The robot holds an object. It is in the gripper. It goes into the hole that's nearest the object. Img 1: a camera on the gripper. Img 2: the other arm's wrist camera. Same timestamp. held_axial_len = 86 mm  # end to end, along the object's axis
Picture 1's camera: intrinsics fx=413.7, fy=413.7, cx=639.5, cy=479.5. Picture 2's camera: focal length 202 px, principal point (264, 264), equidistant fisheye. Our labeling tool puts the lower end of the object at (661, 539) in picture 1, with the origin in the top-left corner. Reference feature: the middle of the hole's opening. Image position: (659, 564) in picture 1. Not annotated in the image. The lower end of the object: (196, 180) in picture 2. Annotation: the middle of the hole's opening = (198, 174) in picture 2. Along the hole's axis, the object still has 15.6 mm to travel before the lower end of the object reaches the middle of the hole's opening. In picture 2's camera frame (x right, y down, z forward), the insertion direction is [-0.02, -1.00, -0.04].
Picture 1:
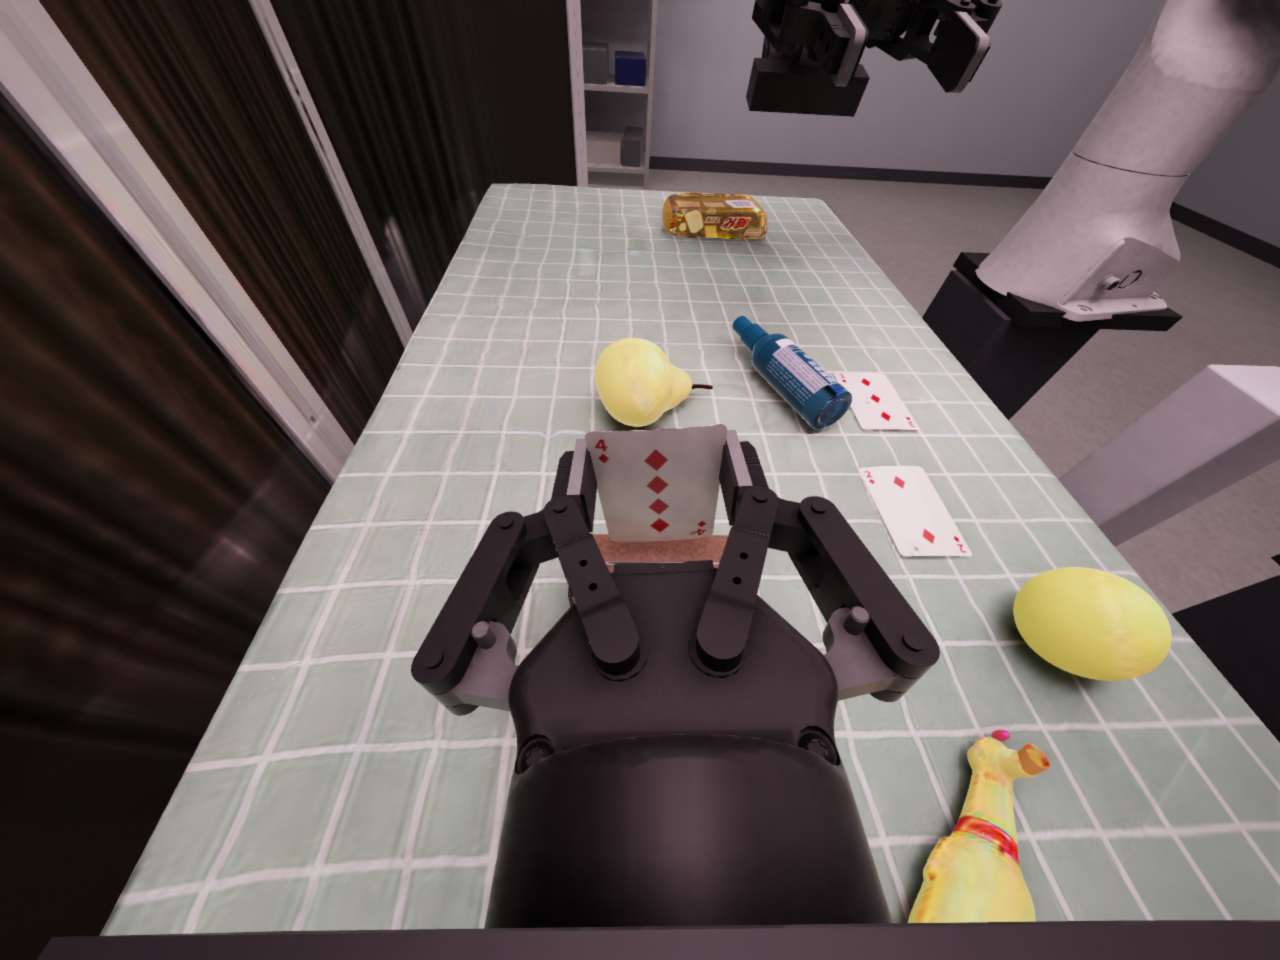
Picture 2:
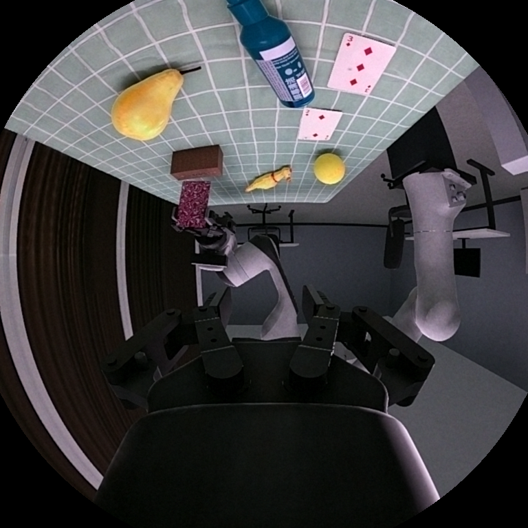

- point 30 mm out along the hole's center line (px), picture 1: (663, 537)
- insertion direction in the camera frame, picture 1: [-0.05, 0.63, 0.78]
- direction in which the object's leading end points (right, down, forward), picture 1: [0.07, 0.61, 0.79]
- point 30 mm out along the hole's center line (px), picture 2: (197, 189)
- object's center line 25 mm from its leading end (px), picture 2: (194, 193)
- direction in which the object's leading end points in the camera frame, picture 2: [0.09, -0.99, -0.06]
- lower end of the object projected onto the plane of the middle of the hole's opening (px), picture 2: (197, 172)
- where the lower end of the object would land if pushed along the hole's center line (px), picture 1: (658, 553)
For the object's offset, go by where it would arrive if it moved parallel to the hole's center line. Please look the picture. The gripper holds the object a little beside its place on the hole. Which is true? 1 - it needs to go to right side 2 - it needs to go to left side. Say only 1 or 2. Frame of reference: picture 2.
1
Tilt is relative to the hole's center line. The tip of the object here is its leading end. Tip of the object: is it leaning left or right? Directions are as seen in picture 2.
Right.
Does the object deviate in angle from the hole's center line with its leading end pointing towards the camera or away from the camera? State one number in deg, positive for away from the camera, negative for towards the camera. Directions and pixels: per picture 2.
-3
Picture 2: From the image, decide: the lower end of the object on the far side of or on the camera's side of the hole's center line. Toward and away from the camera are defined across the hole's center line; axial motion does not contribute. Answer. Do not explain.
camera's side
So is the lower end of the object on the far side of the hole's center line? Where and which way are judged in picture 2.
no
